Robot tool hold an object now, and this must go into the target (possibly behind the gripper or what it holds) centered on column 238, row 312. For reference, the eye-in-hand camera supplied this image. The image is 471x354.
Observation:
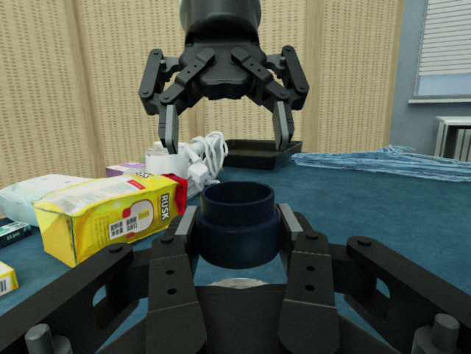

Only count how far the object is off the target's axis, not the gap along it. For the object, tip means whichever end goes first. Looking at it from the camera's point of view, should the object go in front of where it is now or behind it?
front
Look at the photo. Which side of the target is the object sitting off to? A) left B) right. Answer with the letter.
B
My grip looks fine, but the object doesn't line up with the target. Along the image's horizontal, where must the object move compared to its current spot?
To the left of it.
